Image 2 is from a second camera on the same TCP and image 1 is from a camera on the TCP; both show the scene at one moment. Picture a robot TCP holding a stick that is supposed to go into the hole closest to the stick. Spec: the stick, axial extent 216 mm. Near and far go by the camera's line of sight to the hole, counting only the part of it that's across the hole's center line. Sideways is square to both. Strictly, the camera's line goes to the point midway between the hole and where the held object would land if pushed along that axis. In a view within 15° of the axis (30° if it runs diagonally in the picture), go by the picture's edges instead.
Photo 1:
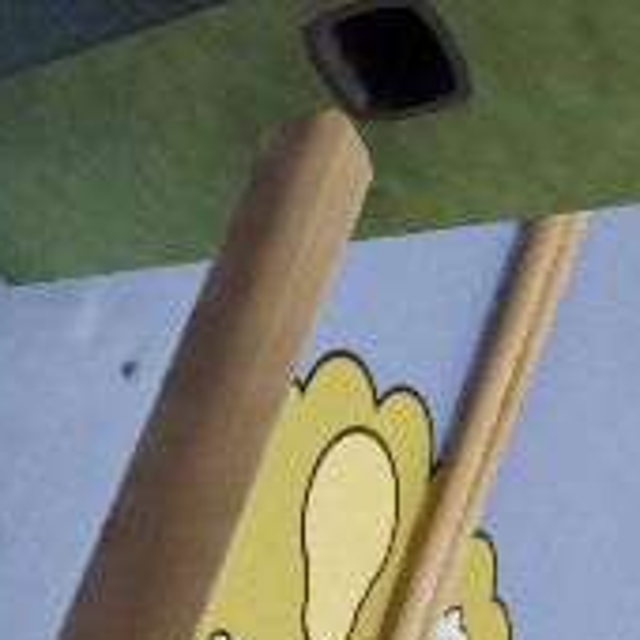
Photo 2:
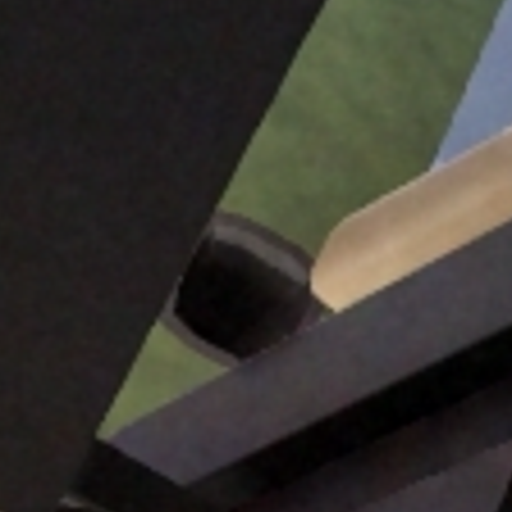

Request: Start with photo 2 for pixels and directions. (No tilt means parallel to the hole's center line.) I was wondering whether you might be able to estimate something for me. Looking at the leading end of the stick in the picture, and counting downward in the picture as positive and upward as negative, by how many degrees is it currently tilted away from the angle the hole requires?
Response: -5°
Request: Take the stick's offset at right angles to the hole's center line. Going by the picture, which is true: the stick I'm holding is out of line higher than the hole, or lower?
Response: lower
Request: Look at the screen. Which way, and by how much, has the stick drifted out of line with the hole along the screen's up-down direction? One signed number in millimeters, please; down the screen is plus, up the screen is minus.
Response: +3.6 mm
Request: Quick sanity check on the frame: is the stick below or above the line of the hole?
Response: Below
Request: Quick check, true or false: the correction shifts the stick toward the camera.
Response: True
